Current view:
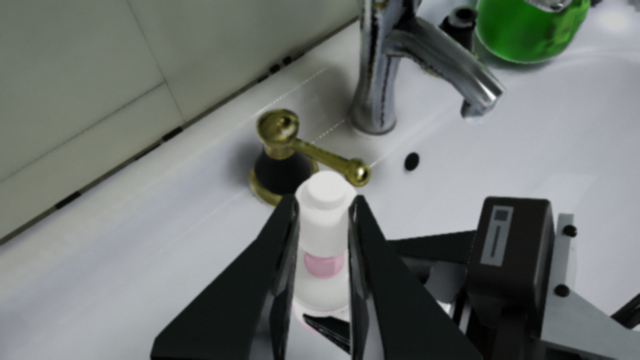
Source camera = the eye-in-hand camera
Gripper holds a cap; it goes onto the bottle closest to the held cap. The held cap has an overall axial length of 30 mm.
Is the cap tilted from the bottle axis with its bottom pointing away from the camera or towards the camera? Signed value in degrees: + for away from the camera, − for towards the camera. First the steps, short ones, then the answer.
Bottom at (324, 231)
20 mm back along its center line: (326, 201)
If it were straight, that would be at (324, 210)
The difference has a component of 9.3 px away from the camera
At about 2.49 px/mm, that's 9.3 / 2.49 = 3.7 mm
Its upper end leans asin(3.7 / 20) = 11° that way, so its bottom points towards the camera
So: -11
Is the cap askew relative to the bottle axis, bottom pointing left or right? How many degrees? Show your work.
Bottom at (324, 231)
20 mm back along its center line: (326, 201)
If it were straight, that would be at (324, 210)
The difference has a component of 1.9 px right
At about 2.76 px/mm, that's 1.9 / 2.76 = 0.7 mm
Its upper end leans asin(0.7 / 20) = 2° that way, so its bottom points left
So: 2° left
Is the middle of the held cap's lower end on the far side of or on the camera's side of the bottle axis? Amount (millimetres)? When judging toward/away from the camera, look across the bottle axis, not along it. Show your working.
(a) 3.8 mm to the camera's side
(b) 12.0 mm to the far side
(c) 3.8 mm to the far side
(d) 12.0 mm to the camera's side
Bottom at (324, 231), bottle at (323, 244)
Gap along the axis ≈ 24.3 mm
Pushed straight on, it lands at (325, 252)
Its miss has a component of 8.0 px towards the camera
Scale that way ≈ 2.11 px/mm
Offset = 8.0 / 2.11 = 3.8 mm
So: a
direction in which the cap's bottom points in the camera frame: [-0.01, 0.64, 0.76]
